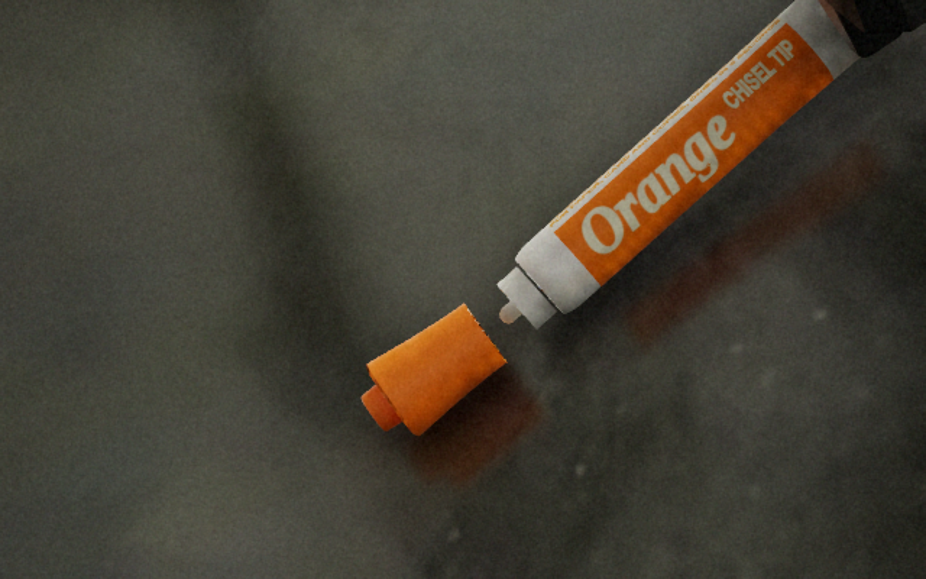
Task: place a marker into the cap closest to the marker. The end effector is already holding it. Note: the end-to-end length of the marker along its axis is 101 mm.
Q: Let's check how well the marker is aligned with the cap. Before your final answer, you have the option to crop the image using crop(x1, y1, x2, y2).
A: crop(370, 130, 670, 430)
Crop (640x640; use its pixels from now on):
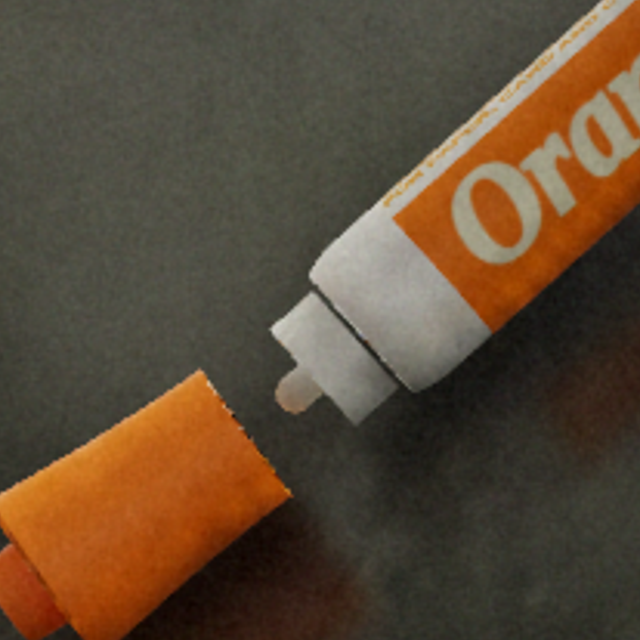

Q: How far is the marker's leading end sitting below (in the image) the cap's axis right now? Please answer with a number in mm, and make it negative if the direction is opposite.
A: -0.1

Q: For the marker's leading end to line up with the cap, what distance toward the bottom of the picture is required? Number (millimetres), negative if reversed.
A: 0.1

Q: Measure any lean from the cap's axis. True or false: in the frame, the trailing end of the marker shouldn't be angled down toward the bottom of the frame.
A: False

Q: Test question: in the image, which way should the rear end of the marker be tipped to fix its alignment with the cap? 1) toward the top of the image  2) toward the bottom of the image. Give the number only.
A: 2

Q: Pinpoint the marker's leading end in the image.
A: [281, 406]

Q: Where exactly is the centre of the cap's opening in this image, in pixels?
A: [245, 432]

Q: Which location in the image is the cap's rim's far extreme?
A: [246, 432]

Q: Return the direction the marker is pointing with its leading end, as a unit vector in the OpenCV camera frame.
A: [-0.74, 0.67, 0.01]

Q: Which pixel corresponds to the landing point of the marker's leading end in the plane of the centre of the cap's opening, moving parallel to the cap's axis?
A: [245, 432]

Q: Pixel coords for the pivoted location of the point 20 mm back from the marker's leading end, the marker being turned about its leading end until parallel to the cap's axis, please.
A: [449, 283]
